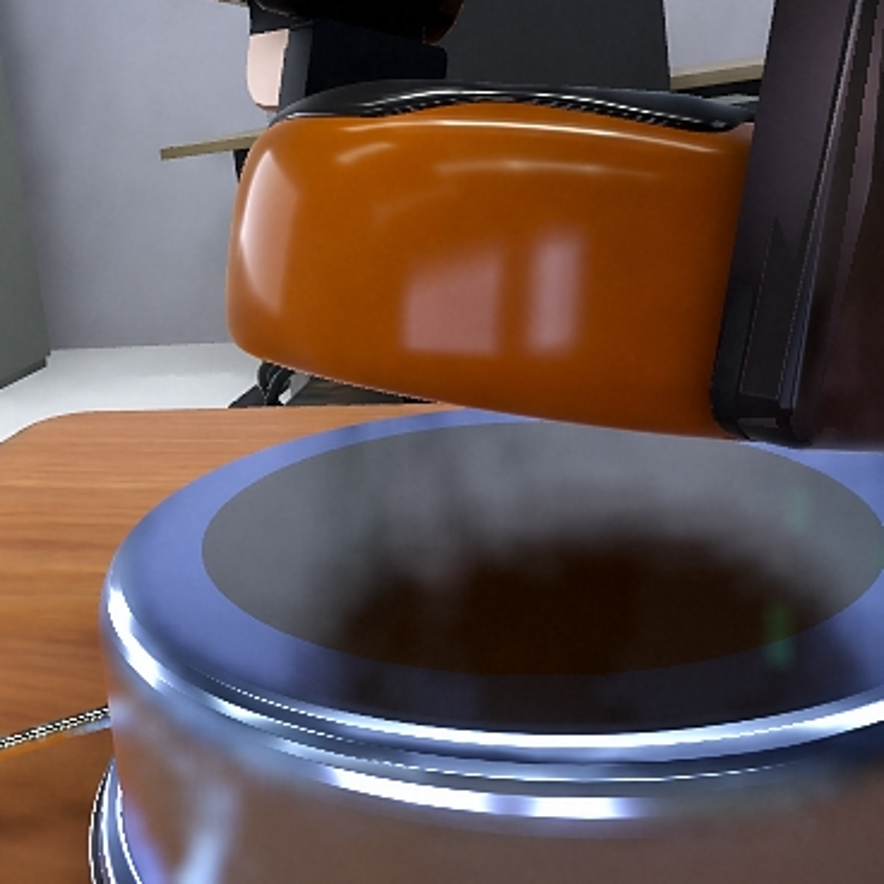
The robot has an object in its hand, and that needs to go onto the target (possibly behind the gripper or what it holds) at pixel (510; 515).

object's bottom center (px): (509, 382)
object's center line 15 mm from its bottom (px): (530, 236)
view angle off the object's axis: 84.5 degrees
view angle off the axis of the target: 68.0 degrees
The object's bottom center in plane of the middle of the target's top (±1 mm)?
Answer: no
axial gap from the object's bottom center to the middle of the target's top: 14.8 mm
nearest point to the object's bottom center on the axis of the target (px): (497, 381)
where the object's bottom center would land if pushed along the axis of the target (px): (521, 519)
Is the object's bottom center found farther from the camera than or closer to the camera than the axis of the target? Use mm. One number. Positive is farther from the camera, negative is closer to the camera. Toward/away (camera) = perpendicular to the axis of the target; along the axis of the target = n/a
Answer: -0.9
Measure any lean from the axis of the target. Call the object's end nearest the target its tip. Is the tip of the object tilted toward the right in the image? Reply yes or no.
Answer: no
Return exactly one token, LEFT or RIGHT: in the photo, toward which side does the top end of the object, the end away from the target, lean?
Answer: RIGHT
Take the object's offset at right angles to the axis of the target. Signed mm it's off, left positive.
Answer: -1.1 mm
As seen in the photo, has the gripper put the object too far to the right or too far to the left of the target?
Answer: It has put it too far to the right.
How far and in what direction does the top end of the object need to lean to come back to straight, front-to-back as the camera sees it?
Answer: 9.9° toward the camera
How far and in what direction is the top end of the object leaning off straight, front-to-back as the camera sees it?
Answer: 9.9° away from the camera
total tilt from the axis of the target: 16.0 degrees
